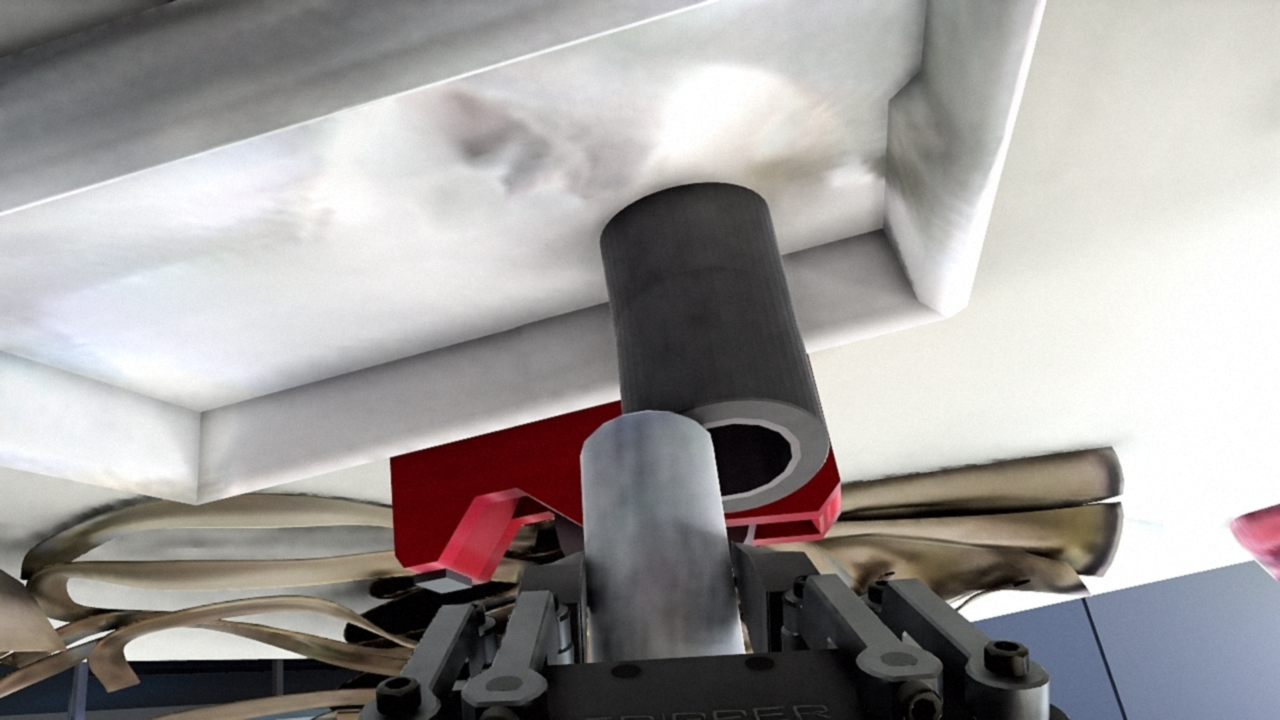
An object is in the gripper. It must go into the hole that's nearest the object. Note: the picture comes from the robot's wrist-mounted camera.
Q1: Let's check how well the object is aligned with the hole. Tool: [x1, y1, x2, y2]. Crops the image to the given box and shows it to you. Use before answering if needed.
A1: [340, 220, 840, 720]
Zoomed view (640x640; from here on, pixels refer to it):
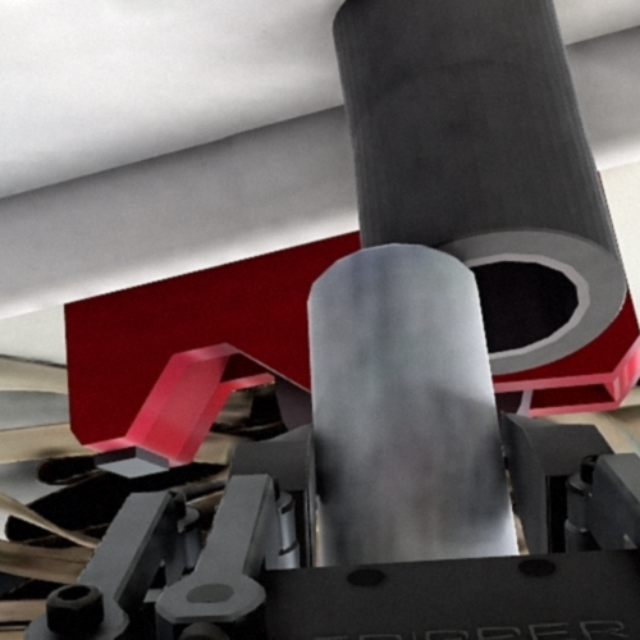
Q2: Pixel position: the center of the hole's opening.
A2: (497, 309)
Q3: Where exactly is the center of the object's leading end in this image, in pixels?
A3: (392, 287)
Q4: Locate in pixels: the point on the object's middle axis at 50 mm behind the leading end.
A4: (414, 513)
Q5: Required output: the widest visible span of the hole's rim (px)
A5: 164 px
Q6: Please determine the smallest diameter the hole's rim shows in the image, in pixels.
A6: 89 px
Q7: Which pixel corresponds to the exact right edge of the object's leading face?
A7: (473, 276)
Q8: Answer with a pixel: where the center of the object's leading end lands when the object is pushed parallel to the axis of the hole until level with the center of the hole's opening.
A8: (391, 278)
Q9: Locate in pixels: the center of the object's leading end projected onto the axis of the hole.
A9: (498, 318)
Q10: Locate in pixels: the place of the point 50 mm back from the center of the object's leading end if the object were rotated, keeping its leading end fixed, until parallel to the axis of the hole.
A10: (415, 510)
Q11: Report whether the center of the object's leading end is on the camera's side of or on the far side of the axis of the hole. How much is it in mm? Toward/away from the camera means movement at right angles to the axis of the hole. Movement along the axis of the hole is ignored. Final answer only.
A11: Camera's side, 17.6 mm
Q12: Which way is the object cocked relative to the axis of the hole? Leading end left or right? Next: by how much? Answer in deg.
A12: 0°
